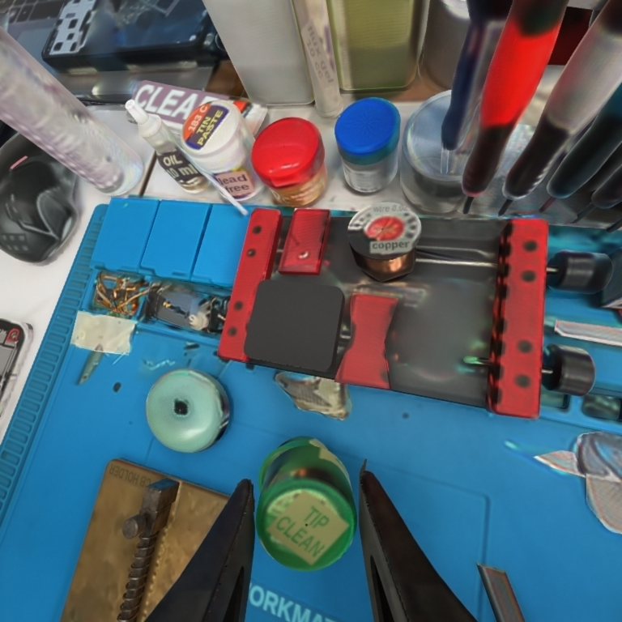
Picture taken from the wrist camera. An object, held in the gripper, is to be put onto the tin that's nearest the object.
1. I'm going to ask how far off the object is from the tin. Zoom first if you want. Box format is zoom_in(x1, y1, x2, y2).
zoom_in(230, 380, 430, 580)
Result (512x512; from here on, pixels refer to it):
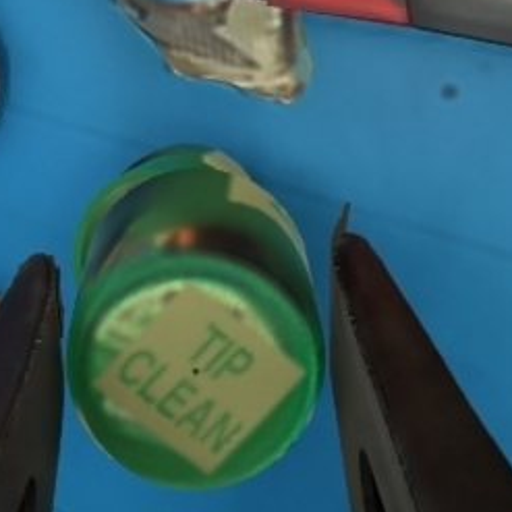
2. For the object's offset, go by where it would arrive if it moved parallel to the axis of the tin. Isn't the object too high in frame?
Yes
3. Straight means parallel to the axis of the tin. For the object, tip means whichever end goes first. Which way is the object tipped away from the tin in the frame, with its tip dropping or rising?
rising
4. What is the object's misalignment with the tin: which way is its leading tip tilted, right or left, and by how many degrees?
Left, 14 degrees
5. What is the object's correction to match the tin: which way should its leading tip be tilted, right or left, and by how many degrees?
Right, 14 degrees
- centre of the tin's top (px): [152, 261]
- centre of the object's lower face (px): [196, 279]
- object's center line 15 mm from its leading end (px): [195, 358]
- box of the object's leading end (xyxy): [85, 168, 307, 389]
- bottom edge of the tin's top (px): [150, 360]
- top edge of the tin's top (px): [153, 168]
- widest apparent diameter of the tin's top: 192 px
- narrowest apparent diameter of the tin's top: 162 px
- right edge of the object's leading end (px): [308, 271]
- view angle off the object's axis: 31°
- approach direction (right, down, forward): [0.24, 0.24, 0.94]
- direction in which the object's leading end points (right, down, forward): [-0.01, -0.01, 1.00]
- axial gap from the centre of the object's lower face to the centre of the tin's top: 1.43 cm
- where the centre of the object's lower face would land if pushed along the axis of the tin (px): [221, 249]
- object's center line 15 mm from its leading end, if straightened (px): [163, 320]
